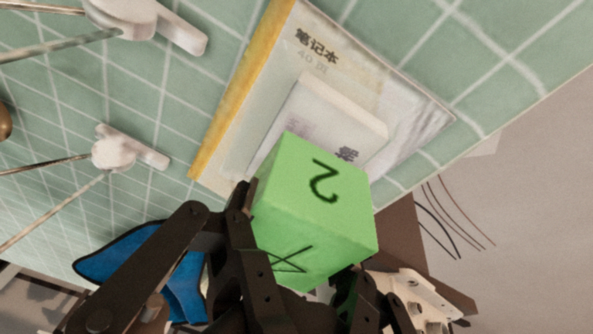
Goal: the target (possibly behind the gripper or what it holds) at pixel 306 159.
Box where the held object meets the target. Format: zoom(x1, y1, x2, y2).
zoom(210, 0, 520, 310)
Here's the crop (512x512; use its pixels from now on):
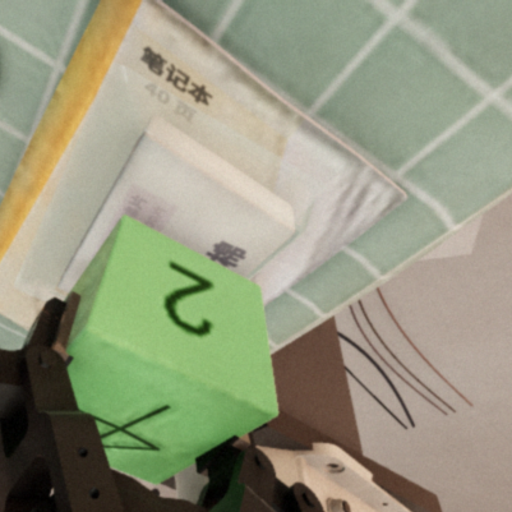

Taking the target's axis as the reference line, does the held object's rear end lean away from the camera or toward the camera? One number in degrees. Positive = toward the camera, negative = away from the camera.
5

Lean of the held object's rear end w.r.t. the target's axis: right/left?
Right

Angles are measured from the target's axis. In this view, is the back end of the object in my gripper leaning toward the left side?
No

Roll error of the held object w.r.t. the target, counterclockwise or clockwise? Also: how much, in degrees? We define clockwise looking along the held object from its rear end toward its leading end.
Clockwise, 3°

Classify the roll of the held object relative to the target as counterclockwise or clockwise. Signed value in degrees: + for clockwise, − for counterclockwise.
3

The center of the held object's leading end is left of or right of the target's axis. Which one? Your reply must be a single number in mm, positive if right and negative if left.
0

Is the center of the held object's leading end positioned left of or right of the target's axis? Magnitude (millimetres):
0 mm

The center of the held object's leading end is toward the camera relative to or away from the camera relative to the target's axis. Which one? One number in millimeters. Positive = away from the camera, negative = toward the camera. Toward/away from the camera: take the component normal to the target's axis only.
12

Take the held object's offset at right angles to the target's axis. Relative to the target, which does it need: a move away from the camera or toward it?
toward

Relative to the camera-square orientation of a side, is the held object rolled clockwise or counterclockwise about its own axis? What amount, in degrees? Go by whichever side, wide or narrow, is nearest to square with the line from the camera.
Clockwise, 25°

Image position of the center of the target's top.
[160, 262]

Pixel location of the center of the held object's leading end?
[150, 300]

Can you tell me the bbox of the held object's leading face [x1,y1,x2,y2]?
[55, 205, 261, 368]

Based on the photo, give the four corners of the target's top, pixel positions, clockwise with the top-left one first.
[140, 118], [314, 224], [172, 350], [47, 290]

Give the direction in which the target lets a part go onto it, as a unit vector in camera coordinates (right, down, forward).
[0.18, -0.68, 0.71]

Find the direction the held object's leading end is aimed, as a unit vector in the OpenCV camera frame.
[0.13, -0.63, 0.77]

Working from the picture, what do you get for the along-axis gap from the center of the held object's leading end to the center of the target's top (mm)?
14 mm

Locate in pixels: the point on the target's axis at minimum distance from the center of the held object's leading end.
[155, 283]

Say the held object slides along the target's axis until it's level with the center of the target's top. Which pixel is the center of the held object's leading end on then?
[155, 279]

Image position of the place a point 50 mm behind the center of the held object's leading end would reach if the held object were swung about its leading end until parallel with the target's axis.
[129, 395]

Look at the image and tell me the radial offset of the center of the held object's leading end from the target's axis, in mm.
12 mm
